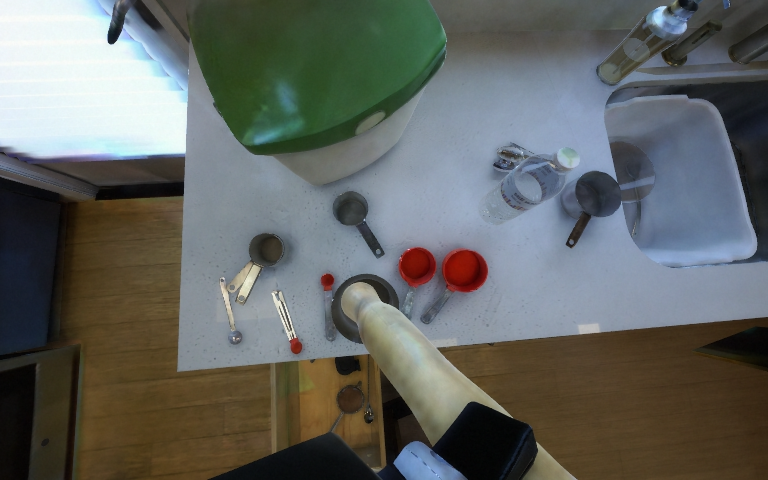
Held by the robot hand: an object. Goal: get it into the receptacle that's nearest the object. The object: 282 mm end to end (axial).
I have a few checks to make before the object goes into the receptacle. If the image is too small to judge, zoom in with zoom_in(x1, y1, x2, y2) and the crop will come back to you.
zoom_in(290, 210, 460, 380)
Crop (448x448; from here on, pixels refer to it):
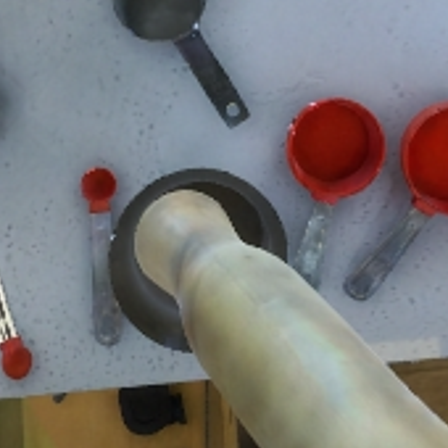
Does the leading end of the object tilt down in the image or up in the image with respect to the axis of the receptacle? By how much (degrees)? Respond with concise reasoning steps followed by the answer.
Leading end at (182, 238)
50 mm back along its center line: (210, 271)
If it were straight, that would be at (176, 249)
The difference has a component of 23.6 px down in the image
At about 2.84 px/mm, that's 23.6 / 2.84 = 8.3 mm
Its back end leans asin(8.3 / 50) = 10° that way, so its leading end points up in the image
So: Up, 10°
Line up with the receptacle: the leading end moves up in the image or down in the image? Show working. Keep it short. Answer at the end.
Leading end at (182, 238), receptacle at (199, 259)
Gap along the axis ≈ 9.3 mm
Pushed straight in, it lands at (183, 237)
Its miss has a component of 22.2 px up in the image
Scale that way ≈ 2.31 px/mm
Offset = 22.2 / 2.31 = 9.6 mm
So: Down
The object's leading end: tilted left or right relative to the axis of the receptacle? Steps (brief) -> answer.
Leading end at (182, 238)
50 mm back along its center line: (210, 271)
If it were straight, that would be at (176, 249)
The difference has a component of 33.9 px right
At about 2.77 px/mm, that's 33.9 / 2.77 = 12.2 mm
Its back end leans asin(12.2 / 50) = 14° that way, so its leading end points left
So: Left
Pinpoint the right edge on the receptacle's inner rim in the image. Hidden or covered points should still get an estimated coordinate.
(287, 258)
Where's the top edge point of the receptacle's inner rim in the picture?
(200, 169)
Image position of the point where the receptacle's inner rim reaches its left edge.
(110, 259)
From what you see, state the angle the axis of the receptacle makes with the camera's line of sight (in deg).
6°
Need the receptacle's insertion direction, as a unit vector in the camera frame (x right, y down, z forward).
[-0.05, 0.15, 0.99]
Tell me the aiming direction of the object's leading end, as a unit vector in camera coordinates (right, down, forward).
[-0.29, -0.02, 0.96]
